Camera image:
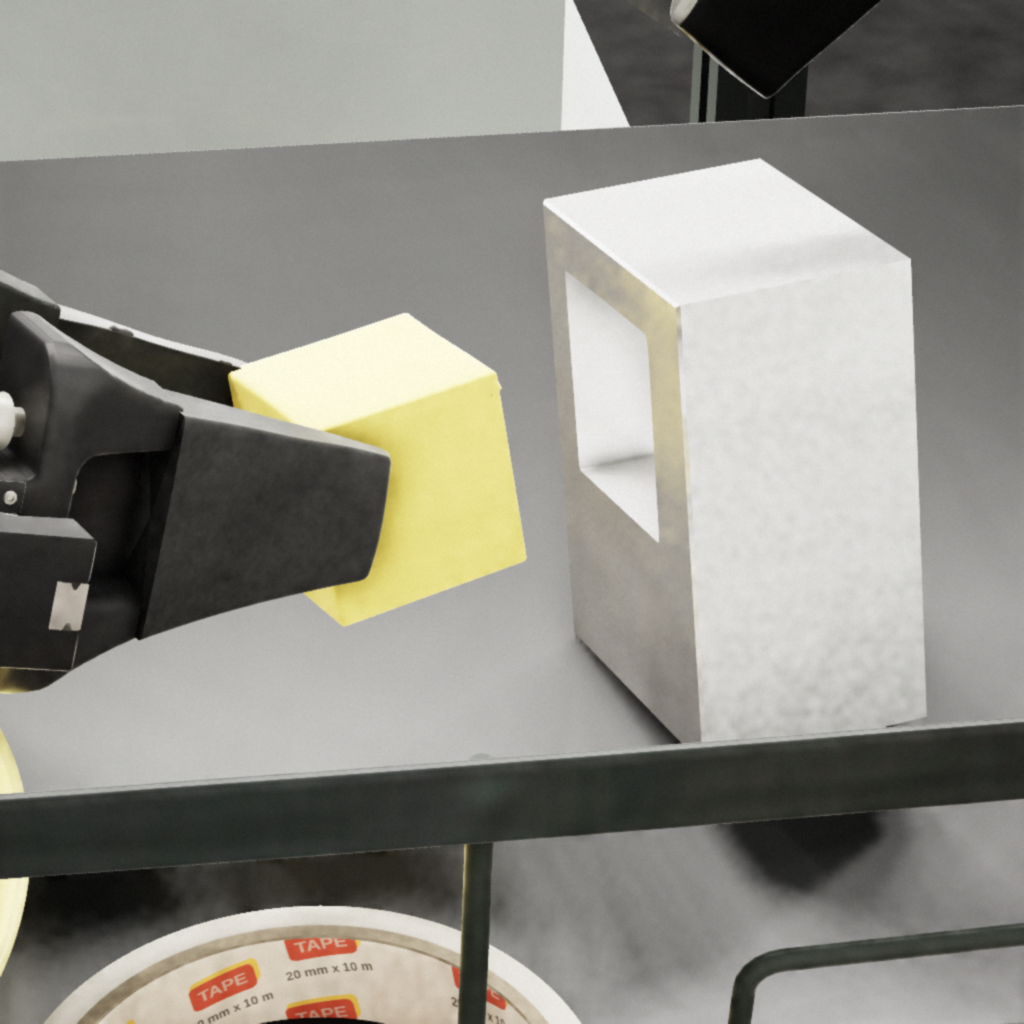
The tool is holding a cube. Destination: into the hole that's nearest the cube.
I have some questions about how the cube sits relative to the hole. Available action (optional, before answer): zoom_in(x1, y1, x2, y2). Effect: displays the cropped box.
zoom_in(290, 80, 770, 560)
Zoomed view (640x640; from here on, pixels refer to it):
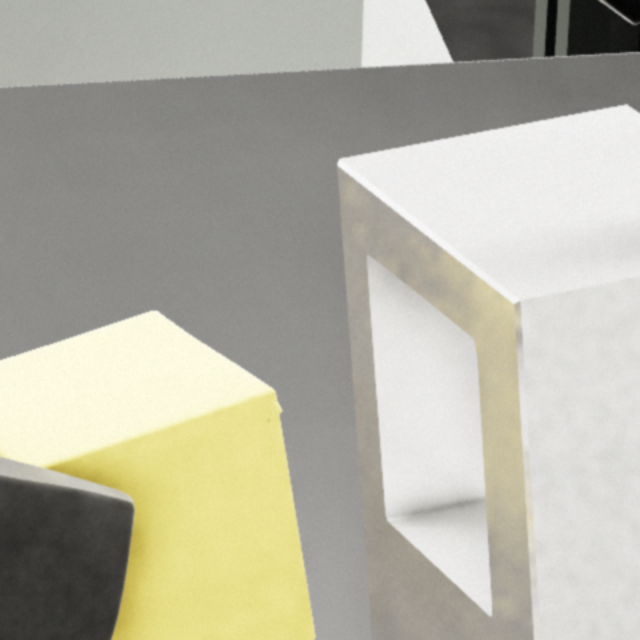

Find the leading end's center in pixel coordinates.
(238, 472)

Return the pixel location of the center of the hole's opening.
(429, 433)

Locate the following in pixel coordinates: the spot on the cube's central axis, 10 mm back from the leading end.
(166, 497)

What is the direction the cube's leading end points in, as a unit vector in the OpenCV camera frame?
[0.88, -0.31, 0.35]

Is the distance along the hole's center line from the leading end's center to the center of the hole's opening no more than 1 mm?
No

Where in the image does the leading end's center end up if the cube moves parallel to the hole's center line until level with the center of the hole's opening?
(429, 432)

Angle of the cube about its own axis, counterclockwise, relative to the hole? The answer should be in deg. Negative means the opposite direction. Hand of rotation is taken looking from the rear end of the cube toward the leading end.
-1

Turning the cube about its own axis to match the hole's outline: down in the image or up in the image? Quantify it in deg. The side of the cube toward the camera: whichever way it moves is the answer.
1 degree up

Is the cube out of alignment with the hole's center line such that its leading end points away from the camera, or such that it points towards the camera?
Away

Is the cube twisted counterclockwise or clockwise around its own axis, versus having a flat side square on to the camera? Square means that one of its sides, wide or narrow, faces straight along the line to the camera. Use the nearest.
Clockwise

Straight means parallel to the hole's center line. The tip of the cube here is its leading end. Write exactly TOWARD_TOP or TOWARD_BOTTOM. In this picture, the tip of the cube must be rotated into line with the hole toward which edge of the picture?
TOWARD_BOTTOM

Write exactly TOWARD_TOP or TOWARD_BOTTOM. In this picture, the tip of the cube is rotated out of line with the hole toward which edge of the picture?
TOWARD_TOP

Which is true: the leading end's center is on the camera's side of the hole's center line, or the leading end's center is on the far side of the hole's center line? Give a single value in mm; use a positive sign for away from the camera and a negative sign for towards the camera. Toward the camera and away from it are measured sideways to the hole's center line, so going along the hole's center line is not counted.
-0.2

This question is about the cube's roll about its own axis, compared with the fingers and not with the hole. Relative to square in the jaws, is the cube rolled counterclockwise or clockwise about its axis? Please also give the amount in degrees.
1 degree counterclockwise

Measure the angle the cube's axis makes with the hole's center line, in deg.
8
